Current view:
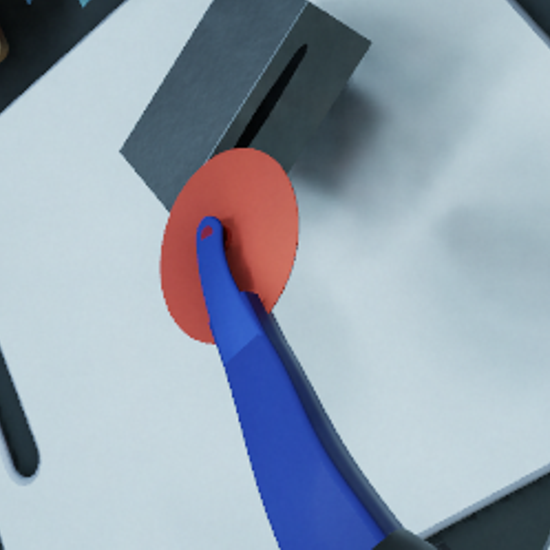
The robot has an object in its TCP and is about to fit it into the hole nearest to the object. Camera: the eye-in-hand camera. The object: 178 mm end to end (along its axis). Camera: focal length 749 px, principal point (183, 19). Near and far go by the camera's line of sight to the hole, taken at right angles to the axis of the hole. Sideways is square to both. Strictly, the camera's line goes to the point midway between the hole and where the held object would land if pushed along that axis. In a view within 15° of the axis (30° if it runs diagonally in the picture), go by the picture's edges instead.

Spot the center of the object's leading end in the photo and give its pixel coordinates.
(191, 177)
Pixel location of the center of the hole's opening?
(260, 116)
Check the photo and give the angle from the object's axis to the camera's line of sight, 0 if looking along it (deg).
46.9°
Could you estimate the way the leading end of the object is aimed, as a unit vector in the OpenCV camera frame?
[-0.34, -0.49, 0.80]
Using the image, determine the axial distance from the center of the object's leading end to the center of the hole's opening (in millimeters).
3.5 mm
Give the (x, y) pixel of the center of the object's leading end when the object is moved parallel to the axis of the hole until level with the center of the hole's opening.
(186, 172)
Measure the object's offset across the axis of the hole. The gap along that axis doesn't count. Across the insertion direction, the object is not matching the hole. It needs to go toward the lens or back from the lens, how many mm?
Back from the lens, 8.5 mm.
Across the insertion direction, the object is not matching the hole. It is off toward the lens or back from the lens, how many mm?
Toward the lens, 8.5 mm.
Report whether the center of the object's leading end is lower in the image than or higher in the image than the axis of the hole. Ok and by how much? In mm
Lower, 32.6 mm
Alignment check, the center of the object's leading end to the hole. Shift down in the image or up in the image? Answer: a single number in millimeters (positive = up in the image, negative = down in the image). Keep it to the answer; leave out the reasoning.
32.6
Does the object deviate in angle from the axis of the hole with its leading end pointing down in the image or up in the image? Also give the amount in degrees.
Up, 10.8°
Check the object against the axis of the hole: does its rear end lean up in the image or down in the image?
Down
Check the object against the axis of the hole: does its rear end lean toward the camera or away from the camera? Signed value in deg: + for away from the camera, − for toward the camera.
-2.5
